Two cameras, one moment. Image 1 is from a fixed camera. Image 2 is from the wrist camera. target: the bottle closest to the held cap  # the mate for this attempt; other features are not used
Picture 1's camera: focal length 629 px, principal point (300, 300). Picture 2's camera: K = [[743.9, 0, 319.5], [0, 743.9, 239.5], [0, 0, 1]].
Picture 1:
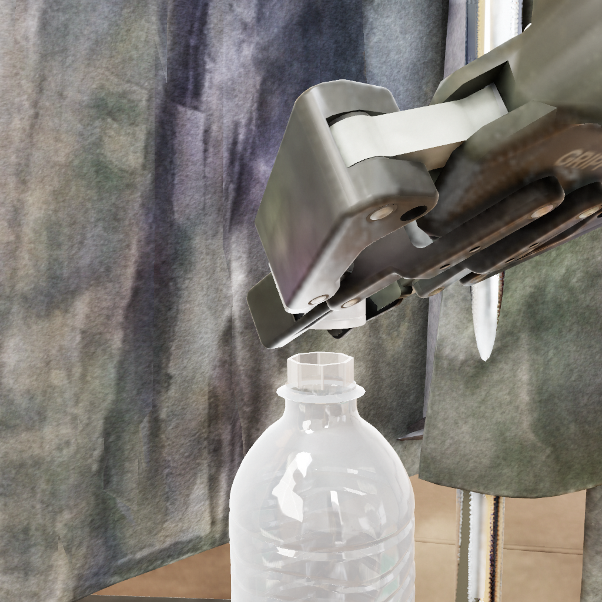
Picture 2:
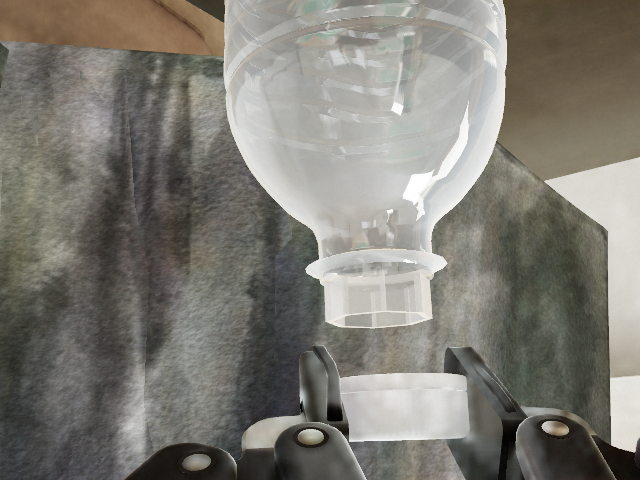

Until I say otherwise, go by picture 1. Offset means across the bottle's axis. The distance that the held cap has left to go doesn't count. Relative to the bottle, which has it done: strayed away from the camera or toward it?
toward
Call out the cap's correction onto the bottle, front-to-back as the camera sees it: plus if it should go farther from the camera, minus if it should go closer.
+4.4 mm
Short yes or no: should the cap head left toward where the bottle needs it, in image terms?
Yes
